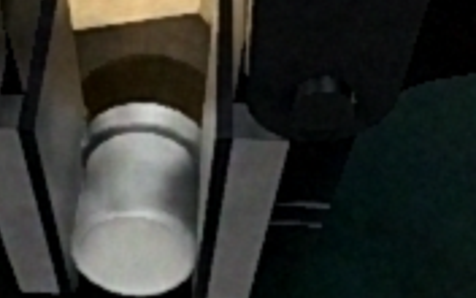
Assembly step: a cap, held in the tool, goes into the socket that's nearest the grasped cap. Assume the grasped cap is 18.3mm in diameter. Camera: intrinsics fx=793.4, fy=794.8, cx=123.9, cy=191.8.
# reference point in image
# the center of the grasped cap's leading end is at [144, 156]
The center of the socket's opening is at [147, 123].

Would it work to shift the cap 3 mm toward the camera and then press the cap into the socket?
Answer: Yes. It's already straight, so go ahead.
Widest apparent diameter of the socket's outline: 162 px
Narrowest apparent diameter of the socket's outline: 131 px
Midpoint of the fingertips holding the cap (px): [138, 206]
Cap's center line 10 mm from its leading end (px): [139, 206]
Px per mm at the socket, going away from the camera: 6.0
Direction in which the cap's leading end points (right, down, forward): [0.09, -0.66, 0.75]
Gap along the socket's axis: 3 mm
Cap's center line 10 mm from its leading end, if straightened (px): [139, 205]
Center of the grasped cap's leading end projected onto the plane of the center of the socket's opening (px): [145, 144]
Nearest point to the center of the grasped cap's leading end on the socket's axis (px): [146, 136]
